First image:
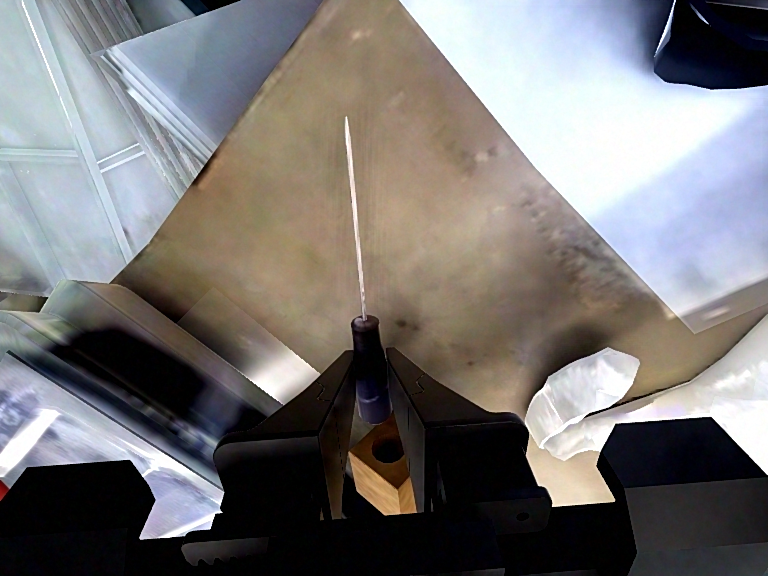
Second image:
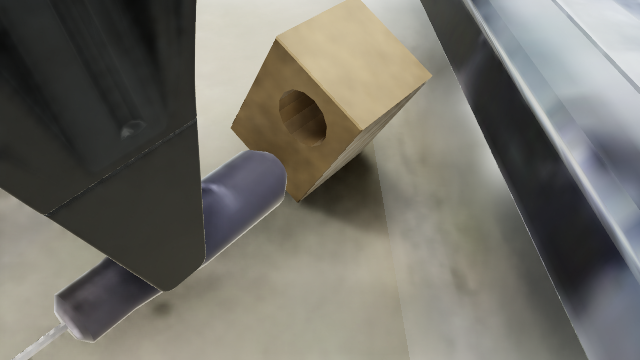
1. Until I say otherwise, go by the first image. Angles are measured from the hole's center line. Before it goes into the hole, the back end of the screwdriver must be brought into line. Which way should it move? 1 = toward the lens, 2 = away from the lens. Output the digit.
1
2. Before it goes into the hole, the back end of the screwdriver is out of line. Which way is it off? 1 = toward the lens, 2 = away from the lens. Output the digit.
2
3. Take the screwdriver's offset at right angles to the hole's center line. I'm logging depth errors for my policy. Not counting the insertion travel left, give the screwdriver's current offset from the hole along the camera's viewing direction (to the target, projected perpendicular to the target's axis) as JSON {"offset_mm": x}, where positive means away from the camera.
{"offset_mm": 5}
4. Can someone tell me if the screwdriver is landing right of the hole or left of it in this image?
It's landing left of it.
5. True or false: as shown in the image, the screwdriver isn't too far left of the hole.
False
